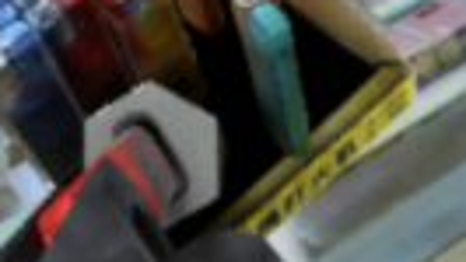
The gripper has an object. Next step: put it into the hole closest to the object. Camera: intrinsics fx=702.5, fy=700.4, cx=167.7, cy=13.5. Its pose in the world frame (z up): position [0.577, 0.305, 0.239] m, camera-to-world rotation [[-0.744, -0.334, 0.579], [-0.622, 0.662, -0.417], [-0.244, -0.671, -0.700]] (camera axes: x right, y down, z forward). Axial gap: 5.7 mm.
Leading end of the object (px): (149, 160)
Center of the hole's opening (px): (150, 158)
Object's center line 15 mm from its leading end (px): (140, 172)
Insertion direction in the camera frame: [0.07, 0.14, 0.99]
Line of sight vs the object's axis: 17°
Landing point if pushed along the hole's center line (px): (150, 158)
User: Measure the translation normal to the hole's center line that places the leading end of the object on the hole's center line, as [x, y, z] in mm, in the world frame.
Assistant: [0.1, -0.1, 0.1]
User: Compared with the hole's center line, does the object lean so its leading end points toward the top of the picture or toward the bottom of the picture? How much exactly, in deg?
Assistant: Up, 10°
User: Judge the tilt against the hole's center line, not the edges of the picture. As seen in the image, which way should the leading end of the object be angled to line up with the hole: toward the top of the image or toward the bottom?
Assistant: bottom
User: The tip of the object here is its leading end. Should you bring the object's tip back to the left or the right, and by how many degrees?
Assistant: The left, 4°
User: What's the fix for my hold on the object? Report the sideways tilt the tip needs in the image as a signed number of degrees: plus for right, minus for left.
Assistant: -4°
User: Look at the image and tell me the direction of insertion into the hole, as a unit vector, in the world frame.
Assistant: [0.48, -0.36, -0.80]
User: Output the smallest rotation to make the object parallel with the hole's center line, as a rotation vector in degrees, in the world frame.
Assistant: [10, 3, 5]
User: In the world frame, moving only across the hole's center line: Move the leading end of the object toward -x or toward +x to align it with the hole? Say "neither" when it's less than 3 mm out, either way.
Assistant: neither
